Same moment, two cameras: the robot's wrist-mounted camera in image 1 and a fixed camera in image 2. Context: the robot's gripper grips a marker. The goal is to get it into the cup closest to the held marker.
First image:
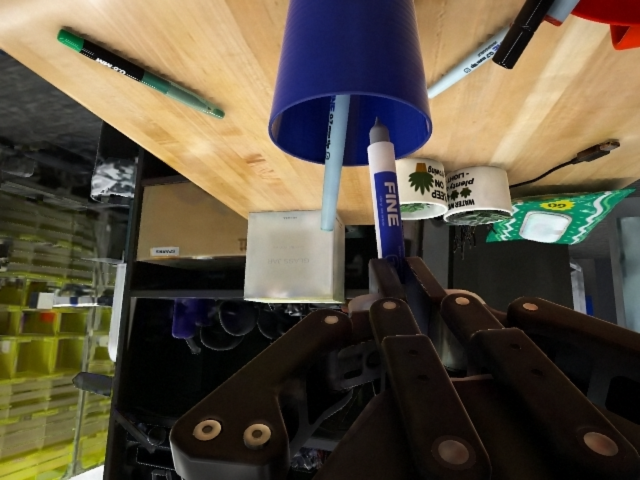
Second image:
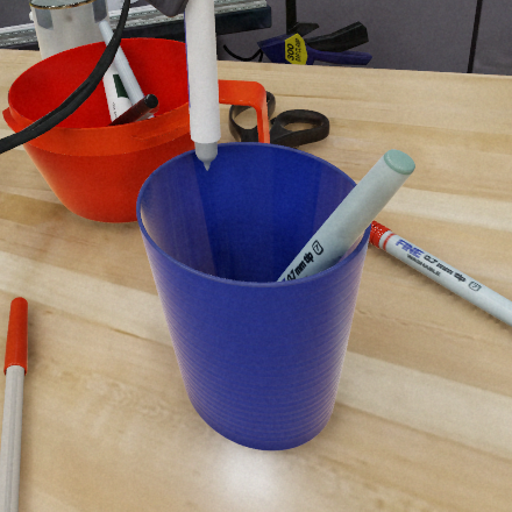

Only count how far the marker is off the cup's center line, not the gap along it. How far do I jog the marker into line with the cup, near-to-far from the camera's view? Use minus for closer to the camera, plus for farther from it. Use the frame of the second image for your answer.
-19.8 mm
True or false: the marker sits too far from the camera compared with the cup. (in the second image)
True
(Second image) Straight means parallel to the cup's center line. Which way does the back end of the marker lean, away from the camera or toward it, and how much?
Away from the camera, 5 degrees.
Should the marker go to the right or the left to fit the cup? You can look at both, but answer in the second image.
It should go to the right.
